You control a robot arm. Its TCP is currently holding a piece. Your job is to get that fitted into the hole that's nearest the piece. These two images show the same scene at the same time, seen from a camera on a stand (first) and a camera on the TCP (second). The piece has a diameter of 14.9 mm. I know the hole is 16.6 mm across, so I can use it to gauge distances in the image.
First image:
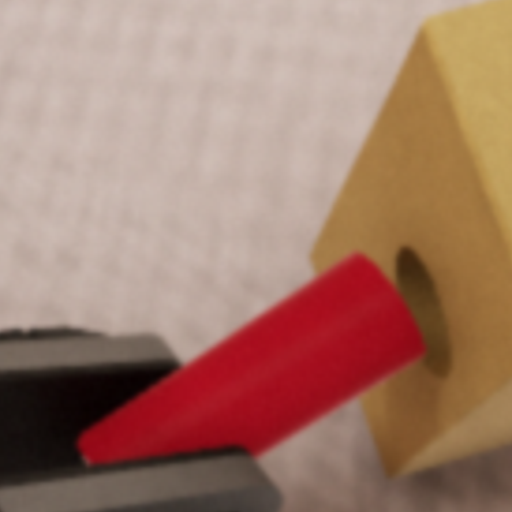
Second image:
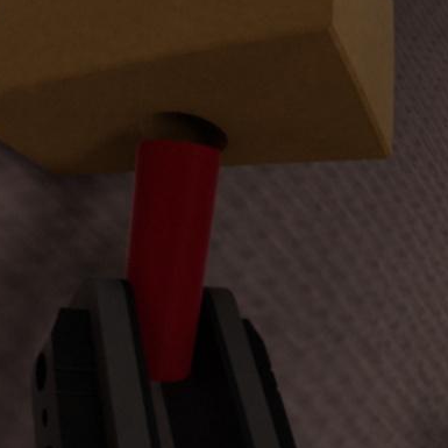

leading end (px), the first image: (387, 304)
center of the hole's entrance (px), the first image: (422, 313)
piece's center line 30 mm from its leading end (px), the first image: (177, 439)
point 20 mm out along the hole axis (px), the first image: (264, 358)
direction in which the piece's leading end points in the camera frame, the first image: [0.84, -0.53, 0.08]
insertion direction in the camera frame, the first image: [0.96, -0.27, 0.07]
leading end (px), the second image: (179, 148)
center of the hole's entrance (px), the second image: (183, 135)
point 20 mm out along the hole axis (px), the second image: (160, 236)
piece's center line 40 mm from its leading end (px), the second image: (152, 371)
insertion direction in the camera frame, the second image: [0.23, -0.92, 0.31]
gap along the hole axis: 4.0 mm
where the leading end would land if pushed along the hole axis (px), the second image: (184, 129)
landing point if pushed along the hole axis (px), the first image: (419, 295)
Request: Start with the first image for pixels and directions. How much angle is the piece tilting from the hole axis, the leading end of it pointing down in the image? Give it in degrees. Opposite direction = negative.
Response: -16.6
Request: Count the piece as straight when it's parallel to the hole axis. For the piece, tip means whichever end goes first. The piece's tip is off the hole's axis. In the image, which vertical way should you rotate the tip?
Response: Down
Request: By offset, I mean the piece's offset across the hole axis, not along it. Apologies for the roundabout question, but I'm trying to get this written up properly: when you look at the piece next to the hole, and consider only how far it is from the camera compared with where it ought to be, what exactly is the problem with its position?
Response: It's too close to the camera
